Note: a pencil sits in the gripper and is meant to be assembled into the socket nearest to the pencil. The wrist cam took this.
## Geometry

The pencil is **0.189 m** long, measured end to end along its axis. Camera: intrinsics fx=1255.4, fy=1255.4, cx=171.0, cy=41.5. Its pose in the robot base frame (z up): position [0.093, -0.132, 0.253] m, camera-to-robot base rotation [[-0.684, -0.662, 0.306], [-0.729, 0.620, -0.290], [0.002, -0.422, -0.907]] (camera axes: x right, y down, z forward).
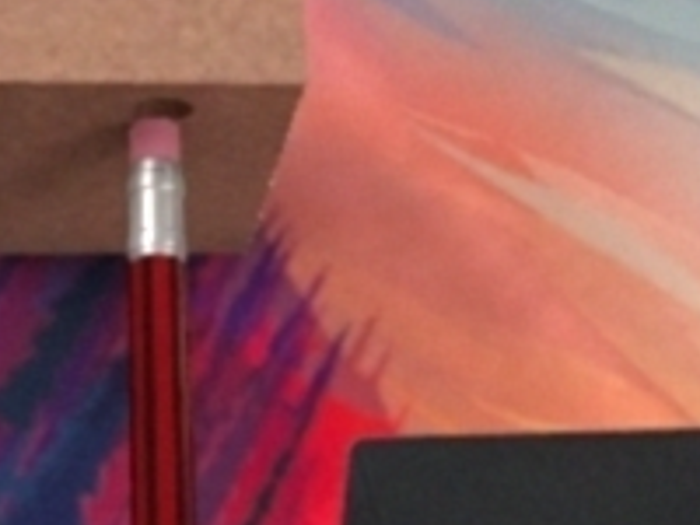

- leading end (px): (154, 126)
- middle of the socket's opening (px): (163, 109)
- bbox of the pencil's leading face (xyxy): [130, 114, 178, 137]
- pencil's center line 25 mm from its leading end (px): (158, 283)
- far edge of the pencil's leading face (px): (154, 137)
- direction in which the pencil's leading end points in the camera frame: [-0.03, -0.85, 0.53]
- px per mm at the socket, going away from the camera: 2.5
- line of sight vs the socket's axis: 68°
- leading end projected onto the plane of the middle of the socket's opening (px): (154, 121)
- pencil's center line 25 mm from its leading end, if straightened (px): (155, 290)

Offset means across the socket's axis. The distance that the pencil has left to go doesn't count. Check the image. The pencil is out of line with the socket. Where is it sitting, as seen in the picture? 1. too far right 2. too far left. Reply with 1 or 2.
2

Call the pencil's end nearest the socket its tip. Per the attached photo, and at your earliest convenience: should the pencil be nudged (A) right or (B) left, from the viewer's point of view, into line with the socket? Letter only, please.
A

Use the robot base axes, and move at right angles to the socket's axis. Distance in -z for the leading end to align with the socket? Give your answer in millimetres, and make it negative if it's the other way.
-4.8

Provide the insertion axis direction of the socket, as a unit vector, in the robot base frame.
[0.74, -0.68, 0.00]

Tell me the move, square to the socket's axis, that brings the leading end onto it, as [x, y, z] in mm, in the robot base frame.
[-0.9, -1.0, 4.8]

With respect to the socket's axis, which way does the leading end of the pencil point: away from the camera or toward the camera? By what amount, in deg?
7° away

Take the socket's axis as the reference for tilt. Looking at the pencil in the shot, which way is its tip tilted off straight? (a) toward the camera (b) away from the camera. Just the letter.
b

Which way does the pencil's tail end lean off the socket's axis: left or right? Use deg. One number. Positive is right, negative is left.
1

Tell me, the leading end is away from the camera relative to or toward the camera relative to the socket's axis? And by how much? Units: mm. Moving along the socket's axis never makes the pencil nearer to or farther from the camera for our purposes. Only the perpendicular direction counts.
4.8 mm away

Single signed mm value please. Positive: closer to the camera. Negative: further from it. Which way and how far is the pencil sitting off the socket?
-4.8
